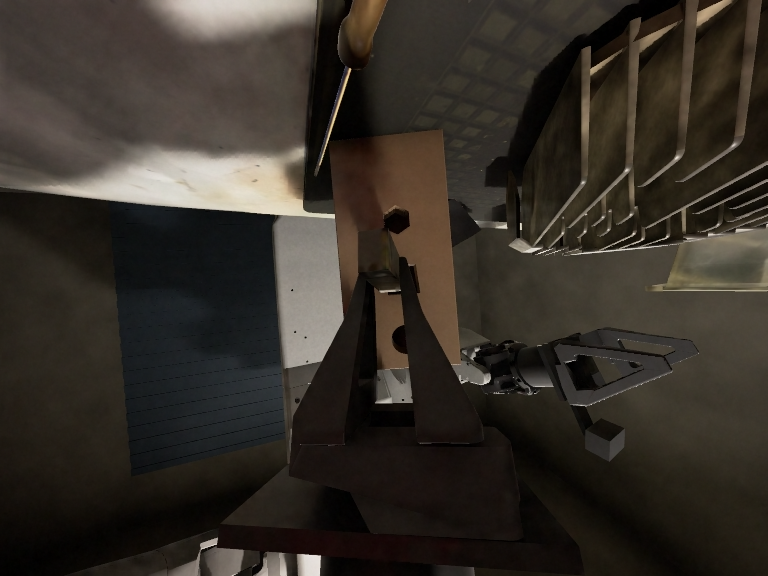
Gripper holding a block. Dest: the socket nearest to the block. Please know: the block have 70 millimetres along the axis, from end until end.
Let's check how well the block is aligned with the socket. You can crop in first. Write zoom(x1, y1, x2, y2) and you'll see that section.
zoom(330, 210, 440, 320)
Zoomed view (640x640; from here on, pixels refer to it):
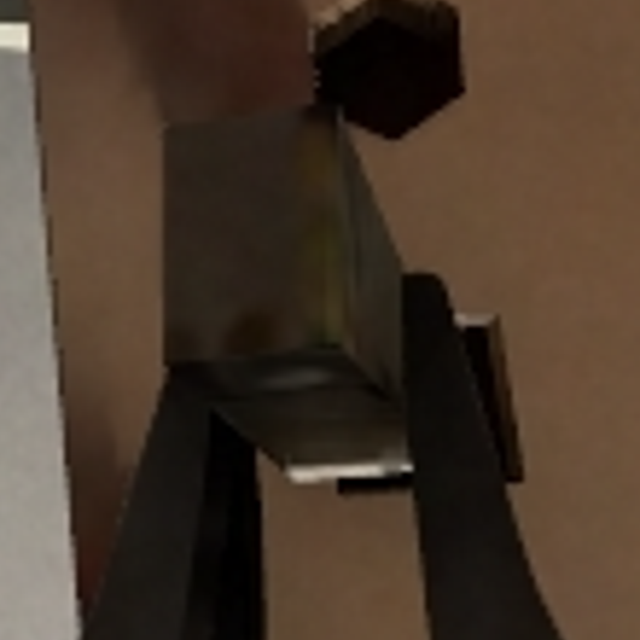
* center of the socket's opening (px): [415, 405]
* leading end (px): [360, 408]
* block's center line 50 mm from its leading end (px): [286, 303]
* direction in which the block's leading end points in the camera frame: [0.15, 0.14, 0.98]
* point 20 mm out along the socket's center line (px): [423, 401]
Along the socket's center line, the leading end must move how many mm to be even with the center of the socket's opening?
Unclear from nearly end-on: roughly 0 to 11 mm. A look from the side would settle it.
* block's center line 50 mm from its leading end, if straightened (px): [359, 395]
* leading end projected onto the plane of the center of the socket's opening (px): [360, 408]
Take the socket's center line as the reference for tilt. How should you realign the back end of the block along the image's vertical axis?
Tilt it down
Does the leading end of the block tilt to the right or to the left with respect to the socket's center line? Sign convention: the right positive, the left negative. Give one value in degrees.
6.8
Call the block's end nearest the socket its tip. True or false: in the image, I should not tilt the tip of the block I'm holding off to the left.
False
